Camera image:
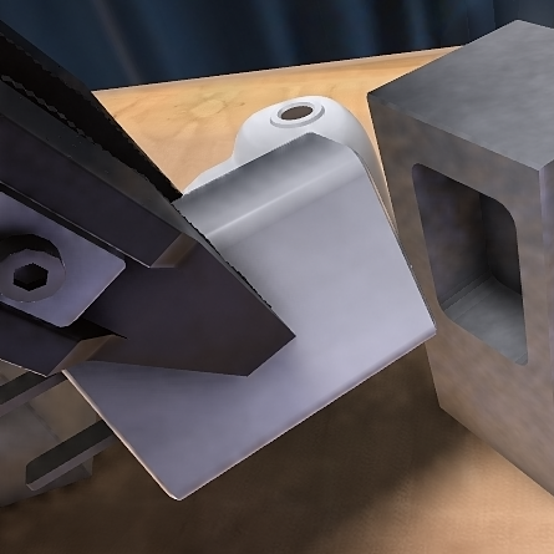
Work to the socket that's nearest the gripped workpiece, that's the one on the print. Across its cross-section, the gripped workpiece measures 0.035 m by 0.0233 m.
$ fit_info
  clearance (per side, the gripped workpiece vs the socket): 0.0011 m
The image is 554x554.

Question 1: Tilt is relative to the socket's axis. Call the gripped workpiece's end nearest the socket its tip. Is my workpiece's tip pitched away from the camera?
No.
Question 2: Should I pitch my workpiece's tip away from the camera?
Yes.
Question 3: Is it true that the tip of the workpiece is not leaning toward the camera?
No
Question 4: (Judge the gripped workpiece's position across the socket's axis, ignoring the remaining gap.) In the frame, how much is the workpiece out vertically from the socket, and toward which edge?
14 mm, toward the top edge
